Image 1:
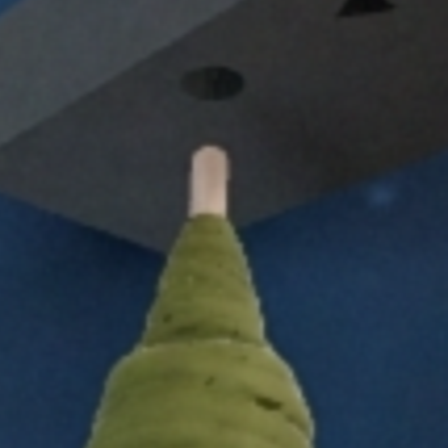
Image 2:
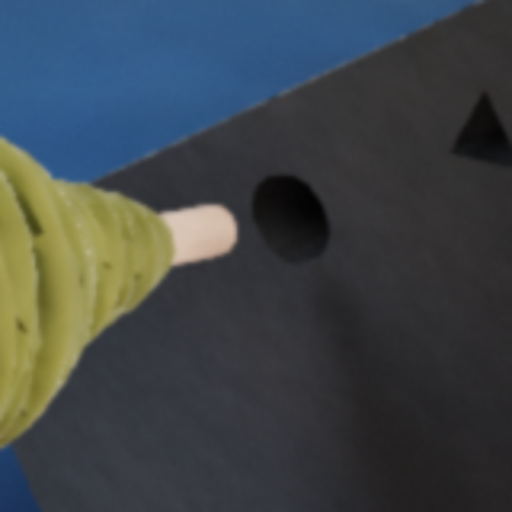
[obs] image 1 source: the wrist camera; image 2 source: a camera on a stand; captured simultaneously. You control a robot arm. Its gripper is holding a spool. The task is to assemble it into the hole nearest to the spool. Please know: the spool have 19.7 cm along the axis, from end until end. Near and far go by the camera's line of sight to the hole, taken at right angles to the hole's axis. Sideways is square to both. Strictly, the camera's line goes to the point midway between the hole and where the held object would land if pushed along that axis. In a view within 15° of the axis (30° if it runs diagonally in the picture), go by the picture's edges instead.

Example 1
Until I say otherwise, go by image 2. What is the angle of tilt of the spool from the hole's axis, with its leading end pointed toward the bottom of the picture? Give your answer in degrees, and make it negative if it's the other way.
9
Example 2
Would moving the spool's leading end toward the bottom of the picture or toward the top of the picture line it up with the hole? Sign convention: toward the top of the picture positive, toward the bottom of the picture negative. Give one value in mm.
-1.9
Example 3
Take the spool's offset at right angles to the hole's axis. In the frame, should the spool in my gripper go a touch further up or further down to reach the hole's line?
down
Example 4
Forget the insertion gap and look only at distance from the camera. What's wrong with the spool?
Too close to the camera.
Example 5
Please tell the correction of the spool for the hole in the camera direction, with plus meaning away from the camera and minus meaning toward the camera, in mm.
+2.3 mm
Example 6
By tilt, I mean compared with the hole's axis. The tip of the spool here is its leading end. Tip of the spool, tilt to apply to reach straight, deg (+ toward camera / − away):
10°
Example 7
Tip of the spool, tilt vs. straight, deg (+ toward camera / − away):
-10°
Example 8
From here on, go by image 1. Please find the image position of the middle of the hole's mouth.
(212, 84)
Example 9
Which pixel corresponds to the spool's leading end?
(210, 156)
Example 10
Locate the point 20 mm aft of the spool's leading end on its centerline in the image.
(204, 299)
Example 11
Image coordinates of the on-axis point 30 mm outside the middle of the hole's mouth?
(202, 317)
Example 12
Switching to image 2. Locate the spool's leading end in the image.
(219, 229)
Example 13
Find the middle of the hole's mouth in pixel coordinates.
(290, 218)
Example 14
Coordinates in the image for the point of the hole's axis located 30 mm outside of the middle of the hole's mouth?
(56, 336)
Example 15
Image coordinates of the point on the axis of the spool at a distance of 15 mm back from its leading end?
(109, 251)
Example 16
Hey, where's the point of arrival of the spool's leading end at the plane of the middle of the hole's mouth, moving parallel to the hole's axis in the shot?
(297, 190)
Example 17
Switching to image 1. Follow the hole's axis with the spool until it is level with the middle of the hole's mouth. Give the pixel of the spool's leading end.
(213, 71)
